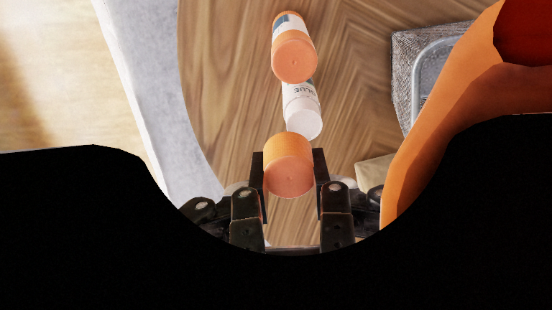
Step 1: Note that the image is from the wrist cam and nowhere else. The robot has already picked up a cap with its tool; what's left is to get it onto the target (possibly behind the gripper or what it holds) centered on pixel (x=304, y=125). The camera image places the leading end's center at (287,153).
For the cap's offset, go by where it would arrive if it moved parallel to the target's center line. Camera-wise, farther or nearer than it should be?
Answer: Nearer

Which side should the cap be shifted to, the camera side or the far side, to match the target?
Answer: The far side, 3.3 mm.

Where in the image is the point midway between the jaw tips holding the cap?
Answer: (288,165)

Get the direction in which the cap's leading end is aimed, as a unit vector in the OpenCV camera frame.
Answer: [-0.01, -0.52, 0.85]

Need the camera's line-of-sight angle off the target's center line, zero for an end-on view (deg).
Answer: 27 degrees

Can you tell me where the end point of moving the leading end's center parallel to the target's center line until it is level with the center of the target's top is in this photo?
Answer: (285,123)
